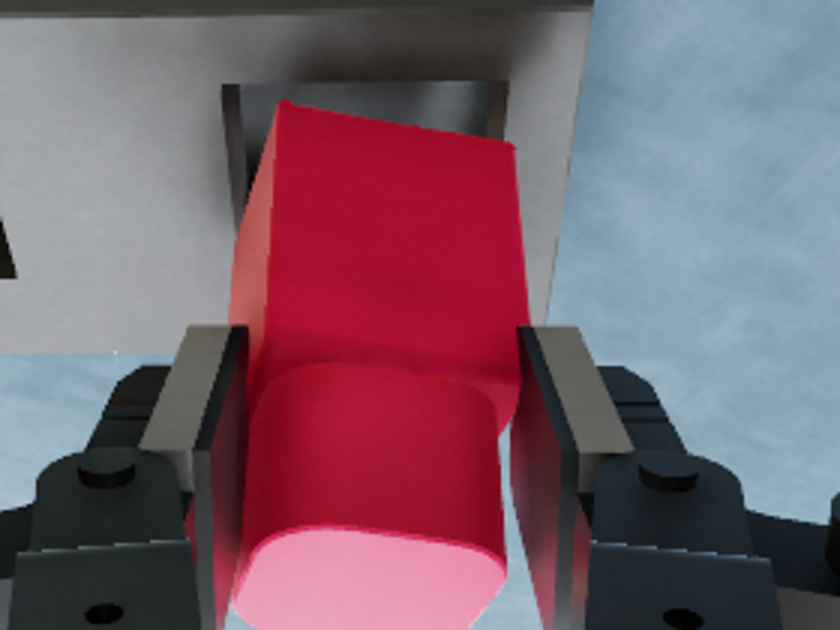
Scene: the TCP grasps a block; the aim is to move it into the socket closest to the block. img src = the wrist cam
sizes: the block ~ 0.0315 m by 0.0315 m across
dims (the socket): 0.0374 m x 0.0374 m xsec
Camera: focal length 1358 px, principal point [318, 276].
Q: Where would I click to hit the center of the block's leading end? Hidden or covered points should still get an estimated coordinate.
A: [367, 199]
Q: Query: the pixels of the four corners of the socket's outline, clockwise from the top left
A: [219, 83], [509, 80], [490, 276], [239, 277]
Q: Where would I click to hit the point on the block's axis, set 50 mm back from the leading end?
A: [367, 529]
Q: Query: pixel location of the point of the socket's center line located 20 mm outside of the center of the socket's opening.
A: [365, 294]
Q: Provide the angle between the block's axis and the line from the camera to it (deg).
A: 48°
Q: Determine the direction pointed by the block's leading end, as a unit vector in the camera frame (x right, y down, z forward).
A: [0.02, -0.78, 0.62]
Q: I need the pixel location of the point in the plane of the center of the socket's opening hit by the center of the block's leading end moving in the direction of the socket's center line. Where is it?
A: [367, 178]
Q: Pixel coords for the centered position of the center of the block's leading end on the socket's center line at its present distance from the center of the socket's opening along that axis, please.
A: [364, 207]
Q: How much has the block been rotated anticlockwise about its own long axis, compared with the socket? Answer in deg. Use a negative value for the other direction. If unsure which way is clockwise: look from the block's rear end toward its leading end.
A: -15
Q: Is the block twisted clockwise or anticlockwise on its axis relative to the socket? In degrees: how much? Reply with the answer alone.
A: clockwise, 15°
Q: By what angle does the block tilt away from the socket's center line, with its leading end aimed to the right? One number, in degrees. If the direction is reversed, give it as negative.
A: 1
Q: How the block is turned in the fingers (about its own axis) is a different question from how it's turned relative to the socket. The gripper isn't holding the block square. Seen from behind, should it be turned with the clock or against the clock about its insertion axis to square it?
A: It should be turned against the clock.
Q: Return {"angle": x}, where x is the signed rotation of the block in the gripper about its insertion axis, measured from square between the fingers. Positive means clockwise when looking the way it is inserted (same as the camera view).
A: {"angle": 15}
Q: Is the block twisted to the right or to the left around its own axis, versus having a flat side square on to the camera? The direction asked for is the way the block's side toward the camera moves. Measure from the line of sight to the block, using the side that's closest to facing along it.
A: right
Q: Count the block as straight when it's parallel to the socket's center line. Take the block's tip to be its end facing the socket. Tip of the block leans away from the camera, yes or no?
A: No
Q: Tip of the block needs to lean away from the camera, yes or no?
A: Yes
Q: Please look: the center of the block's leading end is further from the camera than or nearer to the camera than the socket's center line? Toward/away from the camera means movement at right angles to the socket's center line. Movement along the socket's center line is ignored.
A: nearer
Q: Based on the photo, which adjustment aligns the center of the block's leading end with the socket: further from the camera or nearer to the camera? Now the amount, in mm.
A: further, 1.5 mm
